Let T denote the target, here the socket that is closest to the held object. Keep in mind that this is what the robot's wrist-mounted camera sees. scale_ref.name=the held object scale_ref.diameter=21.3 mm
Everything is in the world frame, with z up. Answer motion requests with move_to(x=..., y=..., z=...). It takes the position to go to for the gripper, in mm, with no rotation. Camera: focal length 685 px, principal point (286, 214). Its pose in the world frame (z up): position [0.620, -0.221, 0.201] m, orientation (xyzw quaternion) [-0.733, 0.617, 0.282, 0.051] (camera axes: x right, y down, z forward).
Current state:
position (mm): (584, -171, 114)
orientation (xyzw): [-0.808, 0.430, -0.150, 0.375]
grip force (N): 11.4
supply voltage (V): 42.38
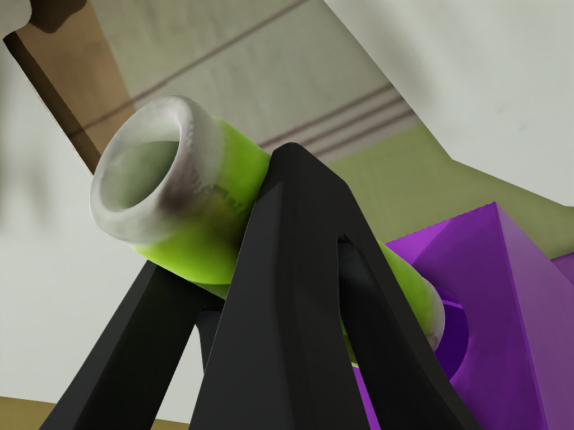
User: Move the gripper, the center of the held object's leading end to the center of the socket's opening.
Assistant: move_to(x=582, y=-174, z=113)

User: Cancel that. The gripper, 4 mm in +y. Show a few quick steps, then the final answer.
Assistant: Now at (584, -171, 114)
Move by (0, 4, 0)
x: 584 + 0 = 584
y: -171 + 4 = -167
z: 114 + 0 = 114
Final answer: move_to(x=584, y=-167, z=114)
